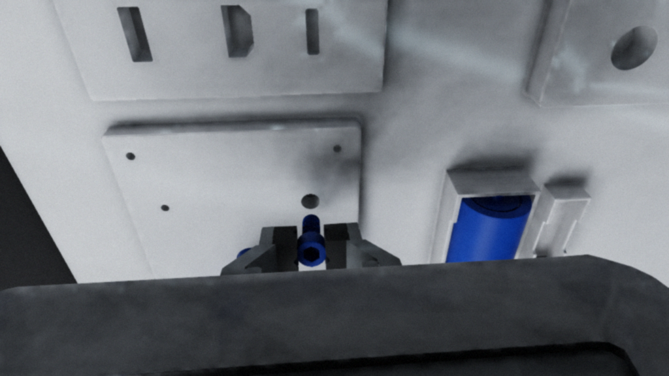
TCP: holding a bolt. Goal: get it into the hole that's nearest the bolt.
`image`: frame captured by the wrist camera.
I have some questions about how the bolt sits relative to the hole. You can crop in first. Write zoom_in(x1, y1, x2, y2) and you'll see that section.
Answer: zoom_in(260, 180, 370, 290)
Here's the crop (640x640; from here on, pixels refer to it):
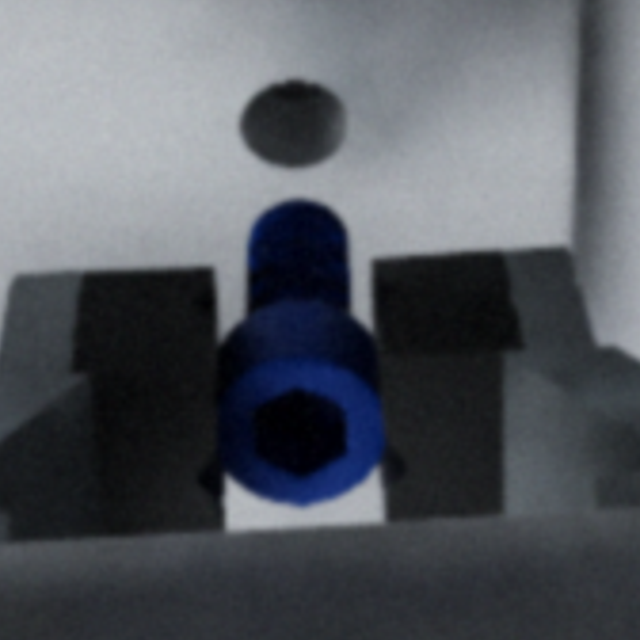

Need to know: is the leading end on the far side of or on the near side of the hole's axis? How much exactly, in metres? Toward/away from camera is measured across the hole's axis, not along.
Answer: Far side, 0.004 m

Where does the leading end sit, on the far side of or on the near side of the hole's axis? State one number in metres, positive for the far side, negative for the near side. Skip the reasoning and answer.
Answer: 0.004

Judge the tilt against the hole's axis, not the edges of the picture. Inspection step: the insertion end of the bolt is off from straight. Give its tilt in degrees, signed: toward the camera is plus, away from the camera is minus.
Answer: -12.2°
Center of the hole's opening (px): (295, 125)
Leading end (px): (298, 240)
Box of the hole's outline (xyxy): [241, 83, 348, 167]
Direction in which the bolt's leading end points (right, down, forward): [-0.06, -0.41, 0.91]
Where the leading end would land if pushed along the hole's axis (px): (296, 166)
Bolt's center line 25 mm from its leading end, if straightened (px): (301, 465)
